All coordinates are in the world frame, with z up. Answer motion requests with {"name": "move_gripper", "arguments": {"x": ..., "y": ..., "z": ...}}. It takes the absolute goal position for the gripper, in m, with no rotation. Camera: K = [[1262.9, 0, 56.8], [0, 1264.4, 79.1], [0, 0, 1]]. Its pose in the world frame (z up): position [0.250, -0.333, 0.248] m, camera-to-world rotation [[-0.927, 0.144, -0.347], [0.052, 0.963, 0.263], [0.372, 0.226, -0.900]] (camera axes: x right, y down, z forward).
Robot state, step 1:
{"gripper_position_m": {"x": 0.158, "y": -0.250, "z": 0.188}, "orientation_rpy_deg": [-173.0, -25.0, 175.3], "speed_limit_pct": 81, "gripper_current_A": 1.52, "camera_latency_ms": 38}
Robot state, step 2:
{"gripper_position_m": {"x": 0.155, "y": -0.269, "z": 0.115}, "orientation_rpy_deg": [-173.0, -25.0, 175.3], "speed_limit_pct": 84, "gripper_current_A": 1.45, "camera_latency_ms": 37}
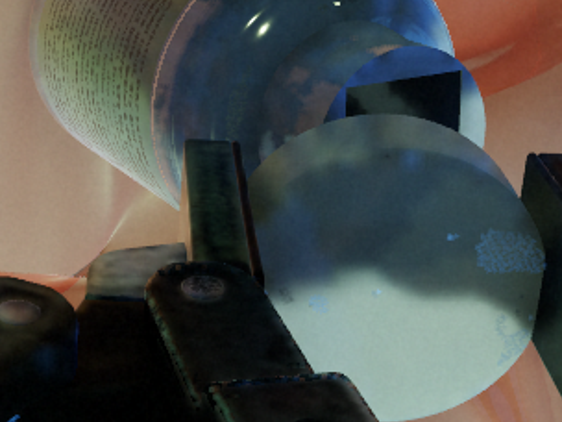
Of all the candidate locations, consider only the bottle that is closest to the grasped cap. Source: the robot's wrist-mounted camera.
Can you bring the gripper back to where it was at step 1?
{"name": "move_gripper", "arguments": {"x": 0.158, "y": -0.250, "z": 0.188}}

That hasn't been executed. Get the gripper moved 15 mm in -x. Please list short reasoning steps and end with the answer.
Now at {"x": 0.155, "y": -0.269, "z": 0.115}
Move by {"x": -0.015, "y": 0.000, "z": 0.000}
x: 0.155 - 0.015 = 0.140
y: -0.269 + 0.000 = -0.269
z: 0.115 + 0.000 = 0.115
So: {"name": "move_gripper", "arguments": {"x": 0.140, "y": -0.269, "z": 0.115}}
